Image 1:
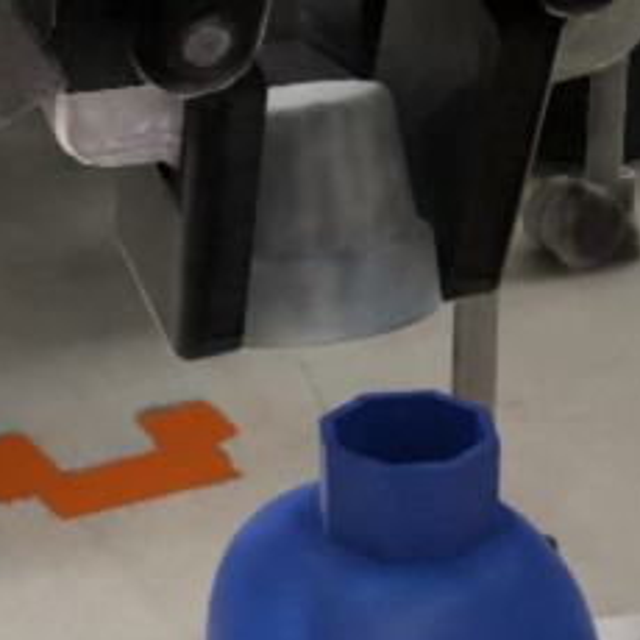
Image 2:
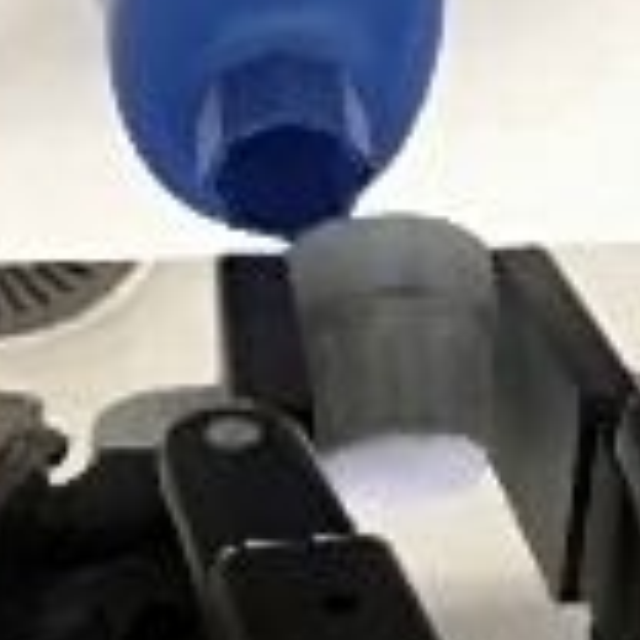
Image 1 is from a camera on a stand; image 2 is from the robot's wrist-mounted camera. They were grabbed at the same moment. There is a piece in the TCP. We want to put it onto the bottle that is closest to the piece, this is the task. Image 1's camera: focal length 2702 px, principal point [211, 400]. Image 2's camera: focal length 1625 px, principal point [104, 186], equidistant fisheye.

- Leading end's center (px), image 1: [323, 321]
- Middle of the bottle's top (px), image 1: [409, 429]
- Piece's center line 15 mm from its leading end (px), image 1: [304, 178]
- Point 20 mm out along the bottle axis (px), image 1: [411, 255]
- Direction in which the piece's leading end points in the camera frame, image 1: [0.14, 0.96, 0.23]
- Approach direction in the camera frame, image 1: [0.02, 0.89, 0.45]
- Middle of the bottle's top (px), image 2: [286, 179]
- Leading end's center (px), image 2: [379, 273]
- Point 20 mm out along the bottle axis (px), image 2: [296, 307]
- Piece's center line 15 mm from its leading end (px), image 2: [392, 399]
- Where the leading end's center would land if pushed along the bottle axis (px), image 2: [367, 186]
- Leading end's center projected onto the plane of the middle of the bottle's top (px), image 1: [324, 441]
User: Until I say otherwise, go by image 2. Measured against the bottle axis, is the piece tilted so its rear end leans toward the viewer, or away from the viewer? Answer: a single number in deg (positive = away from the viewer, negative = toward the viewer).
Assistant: 15
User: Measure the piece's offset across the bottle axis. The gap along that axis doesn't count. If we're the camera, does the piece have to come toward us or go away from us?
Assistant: toward us
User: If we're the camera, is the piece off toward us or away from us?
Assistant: away from us
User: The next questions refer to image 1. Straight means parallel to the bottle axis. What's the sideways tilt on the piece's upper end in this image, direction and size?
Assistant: Left, 7°
